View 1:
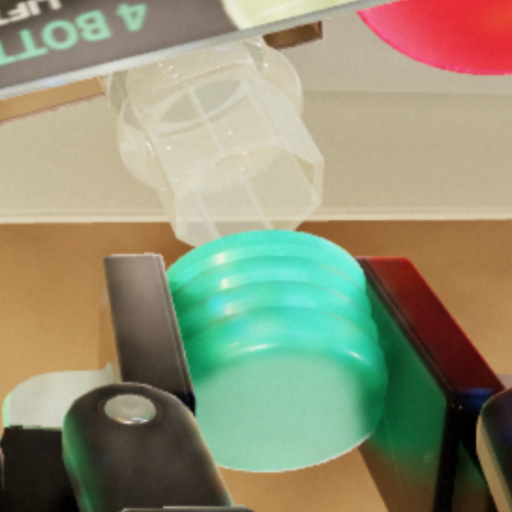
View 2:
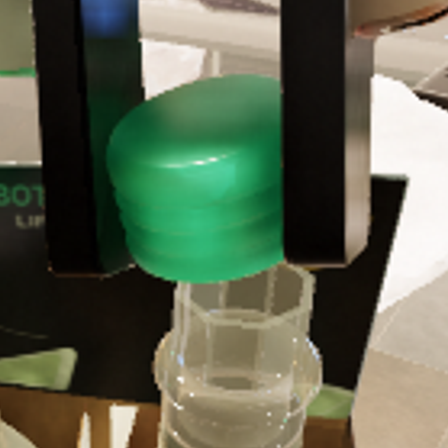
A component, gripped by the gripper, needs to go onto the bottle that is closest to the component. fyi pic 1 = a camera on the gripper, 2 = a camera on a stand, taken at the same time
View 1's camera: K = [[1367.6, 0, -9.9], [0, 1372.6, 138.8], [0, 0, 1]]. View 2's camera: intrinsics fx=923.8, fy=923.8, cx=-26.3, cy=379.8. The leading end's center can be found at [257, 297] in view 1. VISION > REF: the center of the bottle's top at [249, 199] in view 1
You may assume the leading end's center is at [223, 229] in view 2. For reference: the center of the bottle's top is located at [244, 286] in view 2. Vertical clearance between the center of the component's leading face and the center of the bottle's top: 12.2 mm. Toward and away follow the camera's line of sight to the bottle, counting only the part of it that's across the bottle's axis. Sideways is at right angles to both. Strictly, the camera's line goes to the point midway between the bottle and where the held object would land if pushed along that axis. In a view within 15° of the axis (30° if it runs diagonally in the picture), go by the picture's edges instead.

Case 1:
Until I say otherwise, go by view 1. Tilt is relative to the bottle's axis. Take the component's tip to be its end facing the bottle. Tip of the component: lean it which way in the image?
Left

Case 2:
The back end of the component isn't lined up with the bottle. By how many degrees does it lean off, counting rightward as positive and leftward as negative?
-12.0°

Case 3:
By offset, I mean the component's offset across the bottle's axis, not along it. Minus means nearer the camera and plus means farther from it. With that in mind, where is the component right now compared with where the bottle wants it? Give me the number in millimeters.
+2.8 mm
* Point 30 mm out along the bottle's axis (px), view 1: [342, 385]
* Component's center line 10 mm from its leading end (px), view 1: [268, 365]
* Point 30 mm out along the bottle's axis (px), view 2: [263, 93]
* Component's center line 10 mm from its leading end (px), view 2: [211, 165]
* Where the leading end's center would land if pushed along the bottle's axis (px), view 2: [217, 300]
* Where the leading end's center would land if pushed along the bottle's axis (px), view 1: [224, 227]

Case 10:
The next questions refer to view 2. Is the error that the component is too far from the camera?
No

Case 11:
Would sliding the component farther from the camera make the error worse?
No

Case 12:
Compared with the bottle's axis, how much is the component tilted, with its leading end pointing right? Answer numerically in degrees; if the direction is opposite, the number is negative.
+12.2

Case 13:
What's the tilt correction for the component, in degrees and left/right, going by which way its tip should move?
12.2° left
